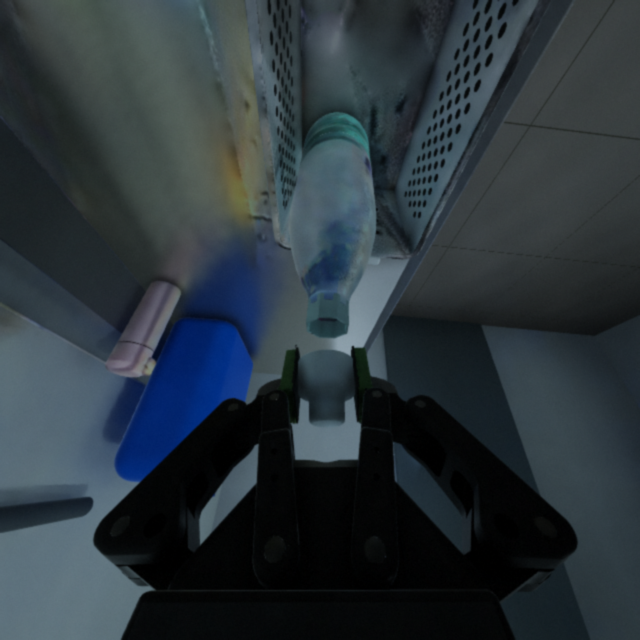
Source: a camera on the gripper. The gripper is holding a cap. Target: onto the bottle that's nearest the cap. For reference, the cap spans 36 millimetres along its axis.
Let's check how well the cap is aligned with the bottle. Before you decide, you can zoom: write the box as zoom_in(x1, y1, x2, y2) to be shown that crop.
zoom_in(250, 280, 400, 430)
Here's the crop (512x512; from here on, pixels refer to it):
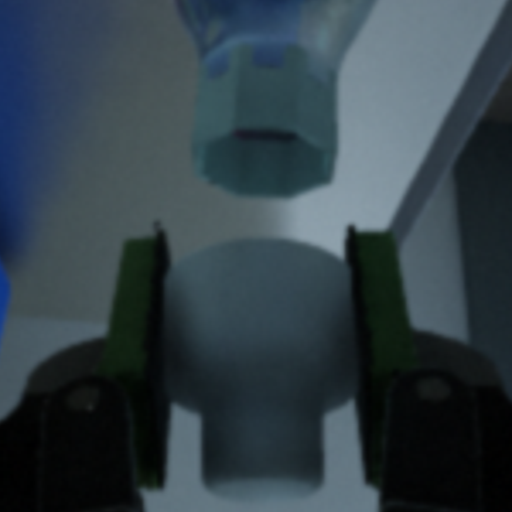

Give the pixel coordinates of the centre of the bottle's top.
(263, 165)

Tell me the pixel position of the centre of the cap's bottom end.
(259, 280)

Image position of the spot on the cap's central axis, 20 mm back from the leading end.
(261, 389)

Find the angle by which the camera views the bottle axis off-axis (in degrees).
59°

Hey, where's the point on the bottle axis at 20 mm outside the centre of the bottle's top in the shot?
(258, 261)

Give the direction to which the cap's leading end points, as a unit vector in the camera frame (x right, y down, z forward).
[0.00, -0.81, 0.59]

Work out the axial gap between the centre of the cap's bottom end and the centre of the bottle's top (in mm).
22.4 mm

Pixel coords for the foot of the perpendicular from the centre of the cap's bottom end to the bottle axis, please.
(257, 273)

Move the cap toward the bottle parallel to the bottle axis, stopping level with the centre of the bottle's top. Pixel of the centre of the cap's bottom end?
(264, 173)

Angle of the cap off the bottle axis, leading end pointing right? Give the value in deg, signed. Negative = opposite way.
-3

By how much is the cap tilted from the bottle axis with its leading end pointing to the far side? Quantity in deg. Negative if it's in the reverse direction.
3

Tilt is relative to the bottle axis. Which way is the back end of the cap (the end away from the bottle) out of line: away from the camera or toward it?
Toward it

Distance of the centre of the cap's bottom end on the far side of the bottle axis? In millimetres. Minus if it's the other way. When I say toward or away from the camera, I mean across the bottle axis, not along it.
3.2

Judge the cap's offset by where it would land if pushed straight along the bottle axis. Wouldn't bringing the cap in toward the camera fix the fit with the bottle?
Yes
